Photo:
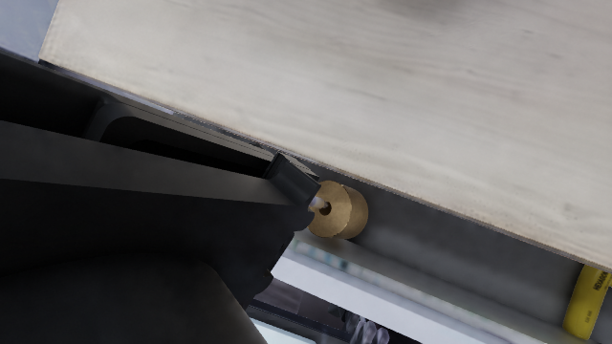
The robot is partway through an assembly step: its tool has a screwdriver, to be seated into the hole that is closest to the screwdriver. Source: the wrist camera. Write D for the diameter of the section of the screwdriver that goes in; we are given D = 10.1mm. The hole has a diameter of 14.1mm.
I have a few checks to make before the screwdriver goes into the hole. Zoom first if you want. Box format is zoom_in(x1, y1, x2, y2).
zoom_in(280, 160, 380, 260)
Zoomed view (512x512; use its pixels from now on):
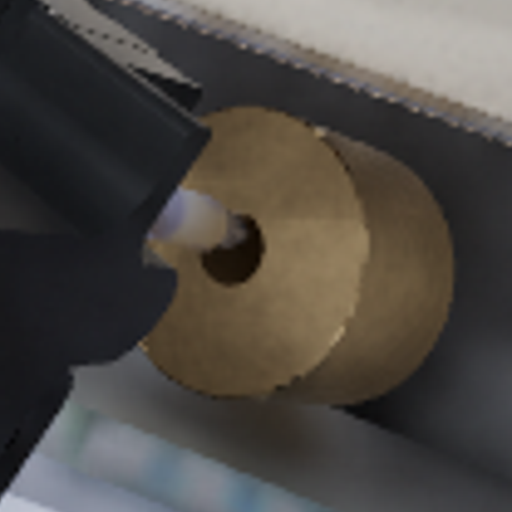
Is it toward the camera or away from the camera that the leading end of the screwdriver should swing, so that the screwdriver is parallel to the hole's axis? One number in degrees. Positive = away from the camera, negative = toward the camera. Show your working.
Leading end at [243, 233]
20 mm back along its center line: [184, 218]
If it were straight, that would be at [183, 218]
The difference has a component of 0.4 px toward the camera
At about 4.72 px/mm, that's 0.4 / 4.72 = 0.1 mm
Its back end leans asin(0.1 / 20) = 0° that way
So: 0
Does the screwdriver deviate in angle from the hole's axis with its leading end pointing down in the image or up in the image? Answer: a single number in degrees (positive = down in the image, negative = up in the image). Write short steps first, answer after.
Leading end at [243, 233]
20 mm back along its center line: [184, 218]
If it were straight, that would be at [183, 218]
The difference has a component of 0.4 px up in the image
At about 5.74 px/mm, that's 0.4 / 5.74 = 0.1 mm
Its back end leans asin(0.1 / 20) = 0° that way
So: 0
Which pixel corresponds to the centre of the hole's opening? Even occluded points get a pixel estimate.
[231, 248]
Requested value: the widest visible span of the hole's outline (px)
76
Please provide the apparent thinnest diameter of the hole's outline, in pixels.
64
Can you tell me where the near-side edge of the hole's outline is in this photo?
[263, 256]
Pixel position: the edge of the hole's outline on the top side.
[240, 211]
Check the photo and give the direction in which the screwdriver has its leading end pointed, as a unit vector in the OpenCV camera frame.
[0.58, 0.24, 0.78]
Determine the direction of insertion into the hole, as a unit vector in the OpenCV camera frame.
[0.59, 0.24, 0.77]
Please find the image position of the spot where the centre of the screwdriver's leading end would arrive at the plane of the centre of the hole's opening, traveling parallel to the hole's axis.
[244, 234]
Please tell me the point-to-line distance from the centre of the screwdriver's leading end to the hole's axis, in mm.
3.8
